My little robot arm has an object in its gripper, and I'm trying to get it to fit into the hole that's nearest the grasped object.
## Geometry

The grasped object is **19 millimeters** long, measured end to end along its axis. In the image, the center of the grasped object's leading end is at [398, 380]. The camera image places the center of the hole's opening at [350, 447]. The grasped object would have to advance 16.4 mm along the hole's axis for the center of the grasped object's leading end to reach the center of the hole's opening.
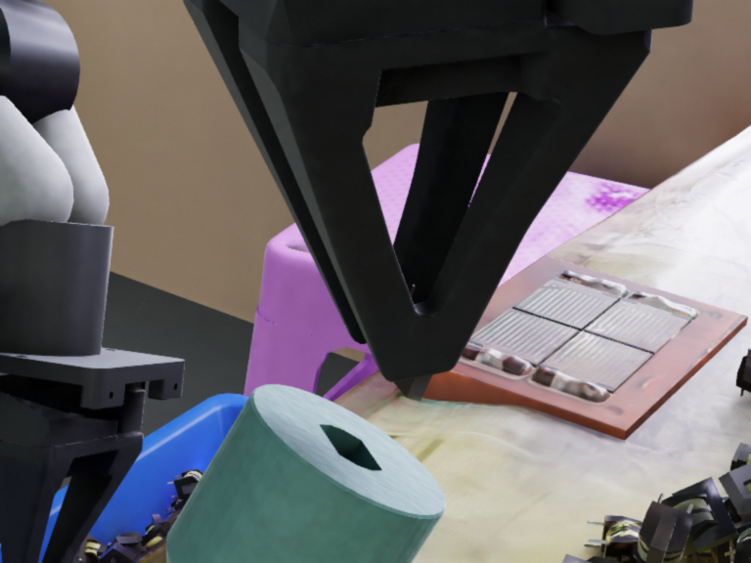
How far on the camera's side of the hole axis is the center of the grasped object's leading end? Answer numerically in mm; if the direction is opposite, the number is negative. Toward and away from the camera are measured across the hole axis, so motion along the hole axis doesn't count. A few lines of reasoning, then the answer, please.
Leading end at [398, 380], hole at [350, 447]
Gap along the axis ≈ 16.4 mm
Pushed straight in, it lands at [356, 448]
Its miss has a component of 2.5 px away from the camera
Scale that way ≈ 1.5 px/mm
Offset = 2.5 / 1.5 = 1.7 mm
So: -1.7
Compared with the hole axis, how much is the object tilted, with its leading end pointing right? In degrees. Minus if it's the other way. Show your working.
Leading end at [398, 380]
10 mm back along its center line: [418, 337]
If it were straight, that would be at [424, 339]
The difference has a component of 6.2 px left
At about 5.09 px/mm, that's 6.2 / 5.09 = 1.2 mm
Its back end leans asin(1.2 / 10) = 7° that way, so its leading end points right
So: +7
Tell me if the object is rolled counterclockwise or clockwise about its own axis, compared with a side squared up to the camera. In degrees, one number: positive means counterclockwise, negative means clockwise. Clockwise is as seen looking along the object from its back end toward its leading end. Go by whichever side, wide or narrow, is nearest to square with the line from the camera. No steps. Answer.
+33
